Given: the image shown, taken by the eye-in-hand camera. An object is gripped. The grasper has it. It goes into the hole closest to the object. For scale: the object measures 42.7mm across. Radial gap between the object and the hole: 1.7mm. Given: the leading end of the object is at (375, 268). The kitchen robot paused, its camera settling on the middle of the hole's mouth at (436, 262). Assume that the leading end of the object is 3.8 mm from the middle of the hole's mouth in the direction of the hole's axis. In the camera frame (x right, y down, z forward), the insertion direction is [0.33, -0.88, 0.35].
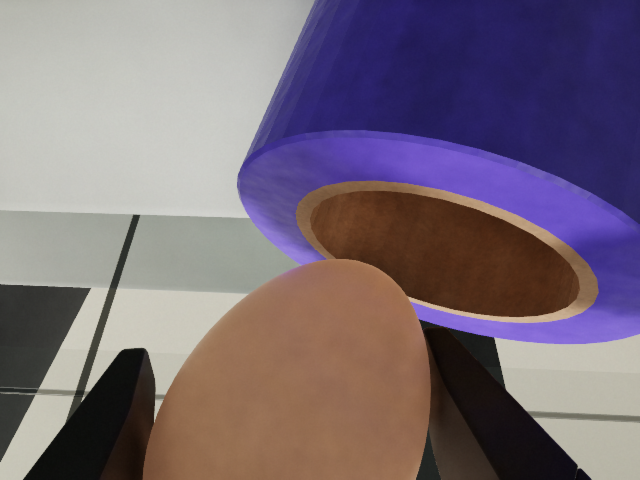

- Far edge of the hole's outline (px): (419, 300)
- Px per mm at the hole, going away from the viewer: 2.2
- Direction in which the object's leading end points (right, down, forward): [0.46, -0.87, 0.17]
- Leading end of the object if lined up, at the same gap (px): (430, 281)
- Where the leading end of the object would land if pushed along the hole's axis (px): (381, 249)
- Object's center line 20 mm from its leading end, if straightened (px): (338, 377)
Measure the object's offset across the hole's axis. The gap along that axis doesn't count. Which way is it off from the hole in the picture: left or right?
Left
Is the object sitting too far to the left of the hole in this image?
Yes
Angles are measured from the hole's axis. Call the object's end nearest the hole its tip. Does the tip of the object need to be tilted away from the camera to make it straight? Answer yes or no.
yes
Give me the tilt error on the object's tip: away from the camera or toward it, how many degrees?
Toward the camera, 9°
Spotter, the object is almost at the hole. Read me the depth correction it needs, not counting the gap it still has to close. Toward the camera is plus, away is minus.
+2 mm
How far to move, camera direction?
2 mm toward the camera.
